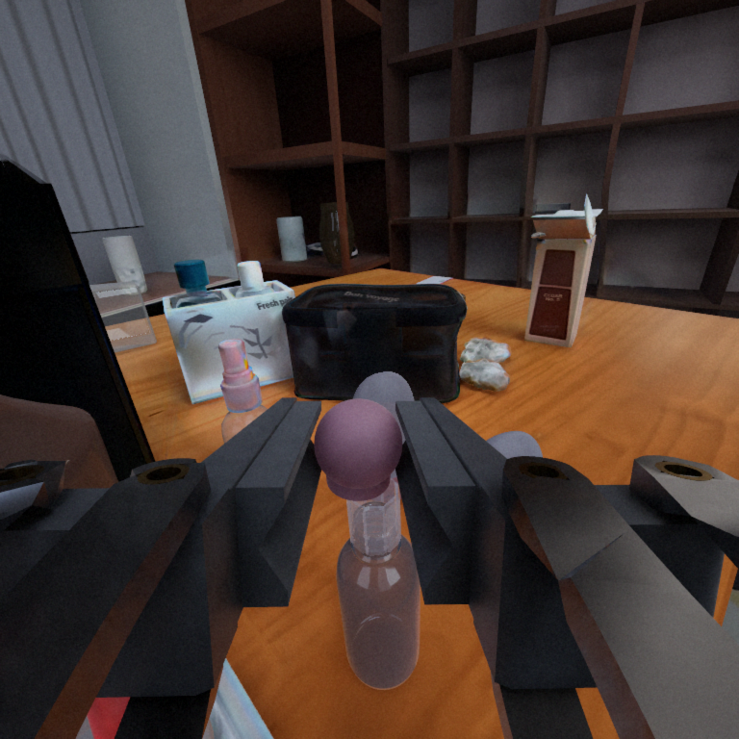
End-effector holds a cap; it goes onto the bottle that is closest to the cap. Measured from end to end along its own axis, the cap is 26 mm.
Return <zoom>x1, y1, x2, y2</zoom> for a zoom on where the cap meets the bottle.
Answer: <zoom>250, 410, 450, 610</zoom>
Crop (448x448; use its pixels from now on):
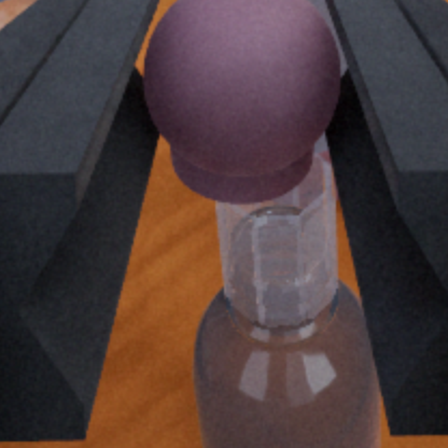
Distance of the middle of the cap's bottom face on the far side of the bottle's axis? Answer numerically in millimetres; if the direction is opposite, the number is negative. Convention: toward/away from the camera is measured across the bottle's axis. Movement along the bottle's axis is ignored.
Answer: -6.9
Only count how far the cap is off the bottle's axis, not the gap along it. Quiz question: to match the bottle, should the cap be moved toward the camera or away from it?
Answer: Away from it
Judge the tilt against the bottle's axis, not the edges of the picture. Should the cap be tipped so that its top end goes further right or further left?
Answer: left
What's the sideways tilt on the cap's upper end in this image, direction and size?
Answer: Right, 4°
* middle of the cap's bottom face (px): (242, 152)
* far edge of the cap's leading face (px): (240, 107)
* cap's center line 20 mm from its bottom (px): (242, 27)
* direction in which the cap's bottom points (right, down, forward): [-0.01, 0.91, 0.41]
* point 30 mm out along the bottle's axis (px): (263, 6)
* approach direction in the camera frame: [0.05, 0.90, 0.43]
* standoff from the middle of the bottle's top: 11.3 mm
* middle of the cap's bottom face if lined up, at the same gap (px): (270, 117)
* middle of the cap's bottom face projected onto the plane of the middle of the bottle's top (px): (247, 215)
